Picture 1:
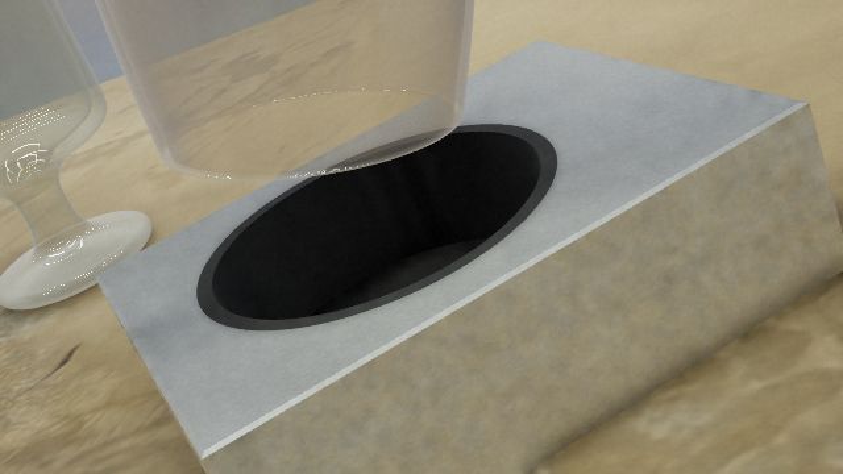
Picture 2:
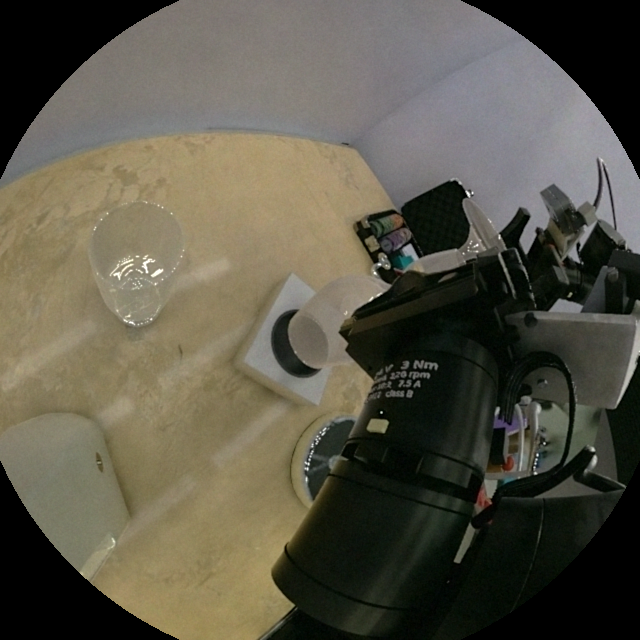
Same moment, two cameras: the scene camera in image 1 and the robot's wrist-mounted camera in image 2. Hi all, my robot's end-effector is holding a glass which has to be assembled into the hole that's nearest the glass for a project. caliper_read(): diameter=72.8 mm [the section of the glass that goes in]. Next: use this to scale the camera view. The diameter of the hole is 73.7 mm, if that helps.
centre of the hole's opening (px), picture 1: (373, 217)
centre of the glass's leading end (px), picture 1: (313, 132)
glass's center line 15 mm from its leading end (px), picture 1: (302, 60)
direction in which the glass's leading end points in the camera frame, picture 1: [0.12, 0.93, 0.35]
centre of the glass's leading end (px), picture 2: (310, 340)
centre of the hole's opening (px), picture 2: (301, 343)
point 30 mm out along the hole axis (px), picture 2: (318, 337)
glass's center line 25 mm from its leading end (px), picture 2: (327, 331)
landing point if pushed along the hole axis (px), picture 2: (299, 344)
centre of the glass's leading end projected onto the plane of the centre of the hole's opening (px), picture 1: (353, 222)

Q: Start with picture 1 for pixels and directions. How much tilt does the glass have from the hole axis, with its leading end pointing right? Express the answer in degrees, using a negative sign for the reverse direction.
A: -15

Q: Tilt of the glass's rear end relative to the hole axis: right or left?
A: right

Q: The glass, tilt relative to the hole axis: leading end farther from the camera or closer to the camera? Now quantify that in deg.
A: 2 degrees closer

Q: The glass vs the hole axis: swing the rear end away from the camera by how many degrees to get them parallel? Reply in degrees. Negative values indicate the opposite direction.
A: -2

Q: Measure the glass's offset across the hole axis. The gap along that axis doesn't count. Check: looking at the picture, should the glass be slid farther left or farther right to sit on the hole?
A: Farther right

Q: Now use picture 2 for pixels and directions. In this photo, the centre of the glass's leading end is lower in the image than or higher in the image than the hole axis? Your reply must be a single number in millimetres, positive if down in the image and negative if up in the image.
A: 0.7

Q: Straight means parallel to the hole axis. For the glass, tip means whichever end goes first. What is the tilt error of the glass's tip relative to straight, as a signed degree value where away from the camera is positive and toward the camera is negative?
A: -12°

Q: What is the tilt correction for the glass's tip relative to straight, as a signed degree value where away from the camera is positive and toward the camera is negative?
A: +12°
